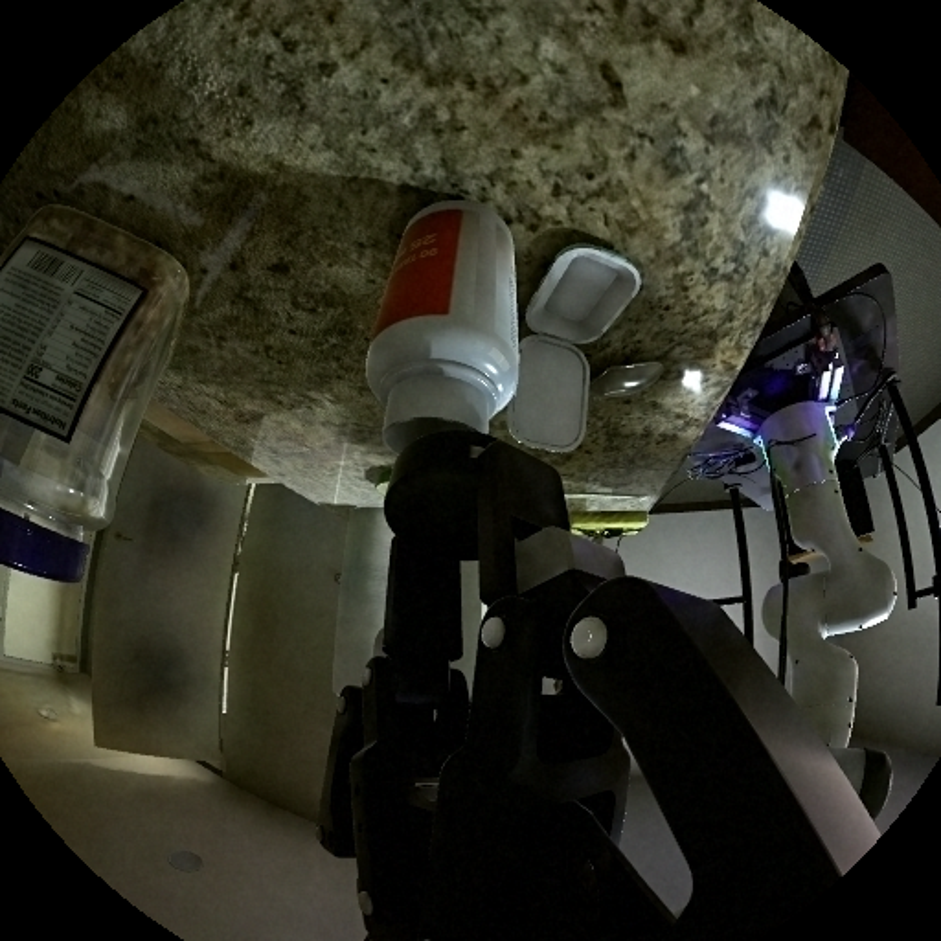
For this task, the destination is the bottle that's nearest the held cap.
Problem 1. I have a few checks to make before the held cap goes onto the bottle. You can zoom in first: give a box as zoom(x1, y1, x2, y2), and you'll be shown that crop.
zoom(340, 350, 590, 600)
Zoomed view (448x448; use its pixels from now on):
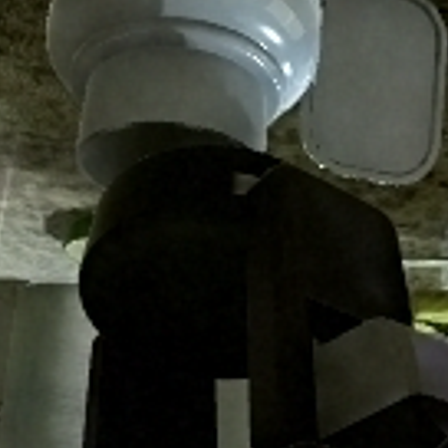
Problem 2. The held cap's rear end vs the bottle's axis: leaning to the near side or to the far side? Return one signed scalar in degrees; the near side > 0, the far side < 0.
22
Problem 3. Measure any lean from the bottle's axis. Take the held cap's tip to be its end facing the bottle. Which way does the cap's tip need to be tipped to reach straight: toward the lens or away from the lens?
Toward the lens, by 22°.
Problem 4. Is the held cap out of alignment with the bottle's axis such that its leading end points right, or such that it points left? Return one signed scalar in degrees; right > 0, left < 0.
2
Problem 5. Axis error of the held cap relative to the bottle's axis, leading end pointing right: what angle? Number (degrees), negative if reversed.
2
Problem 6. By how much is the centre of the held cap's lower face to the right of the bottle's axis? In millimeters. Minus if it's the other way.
8.9
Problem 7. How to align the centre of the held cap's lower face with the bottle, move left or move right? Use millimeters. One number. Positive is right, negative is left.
-8.9
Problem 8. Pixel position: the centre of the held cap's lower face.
(218,240)
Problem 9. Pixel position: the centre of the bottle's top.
(169,169)
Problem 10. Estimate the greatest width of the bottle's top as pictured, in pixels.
189
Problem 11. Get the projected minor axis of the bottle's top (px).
85
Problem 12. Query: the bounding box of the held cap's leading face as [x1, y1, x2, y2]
[94, 142, 344, 316]
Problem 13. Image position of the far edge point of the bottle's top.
(169,207)
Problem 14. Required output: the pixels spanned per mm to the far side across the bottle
2.7
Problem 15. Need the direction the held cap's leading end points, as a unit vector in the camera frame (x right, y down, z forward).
[0.05, -0.71, 0.71]
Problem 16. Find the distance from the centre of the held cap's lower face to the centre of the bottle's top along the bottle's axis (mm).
11.9
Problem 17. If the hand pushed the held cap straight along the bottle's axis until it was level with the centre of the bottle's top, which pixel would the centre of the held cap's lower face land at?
(222,173)
